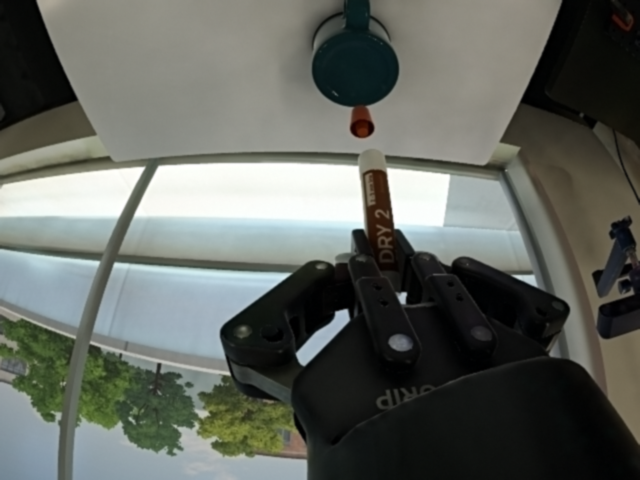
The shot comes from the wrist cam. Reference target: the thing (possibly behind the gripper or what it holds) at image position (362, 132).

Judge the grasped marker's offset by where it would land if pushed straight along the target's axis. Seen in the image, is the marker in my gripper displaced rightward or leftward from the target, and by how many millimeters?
Rightward, 3.8 mm

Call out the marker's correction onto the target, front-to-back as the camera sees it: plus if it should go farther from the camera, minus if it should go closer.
+3.7 mm

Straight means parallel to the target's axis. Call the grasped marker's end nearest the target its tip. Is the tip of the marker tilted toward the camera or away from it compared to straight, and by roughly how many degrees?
Toward the camera, 8°

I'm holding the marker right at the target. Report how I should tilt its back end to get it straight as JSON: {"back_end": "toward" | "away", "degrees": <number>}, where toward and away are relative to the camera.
{"back_end": "toward", "degrees": 8}

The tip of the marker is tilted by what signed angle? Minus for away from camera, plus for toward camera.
+8°
